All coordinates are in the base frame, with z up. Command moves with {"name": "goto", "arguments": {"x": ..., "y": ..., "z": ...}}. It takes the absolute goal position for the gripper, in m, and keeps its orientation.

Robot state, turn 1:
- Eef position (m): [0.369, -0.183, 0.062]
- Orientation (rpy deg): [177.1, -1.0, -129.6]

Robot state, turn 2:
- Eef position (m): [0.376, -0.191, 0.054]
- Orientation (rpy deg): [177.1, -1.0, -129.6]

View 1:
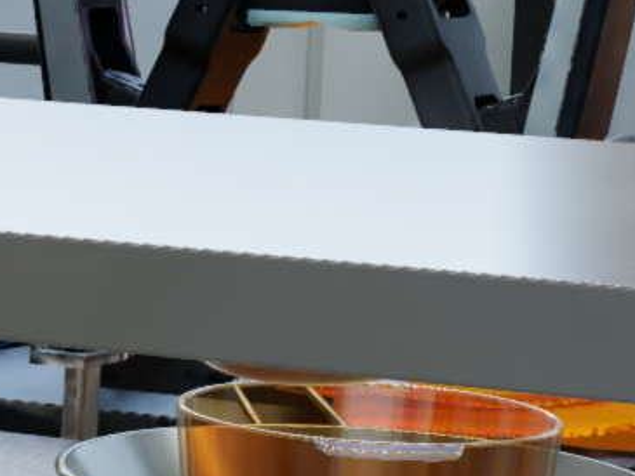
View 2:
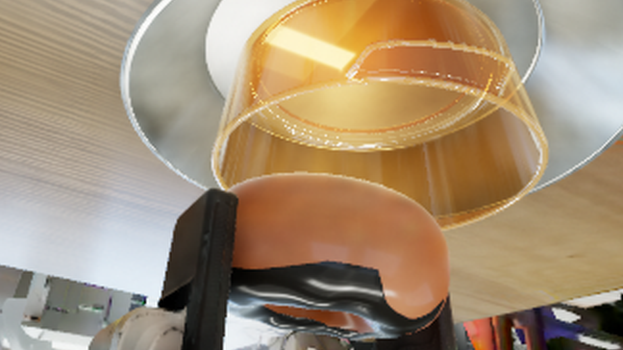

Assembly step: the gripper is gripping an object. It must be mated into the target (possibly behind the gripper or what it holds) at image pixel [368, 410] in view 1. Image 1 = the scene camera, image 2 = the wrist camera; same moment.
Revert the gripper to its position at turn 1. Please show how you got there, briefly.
Now at [0.376, -0.191, 0.054]
Move by [-0.007, 0.008, 0.008]
x: 0.376 - 0.007 = 0.369
y: -0.191 + 0.008 = -0.183
z: 0.054 + 0.008 = 0.062
Final answer: {"name": "goto", "arguments": {"x": 0.369, "y": -0.183, "z": 0.062}}
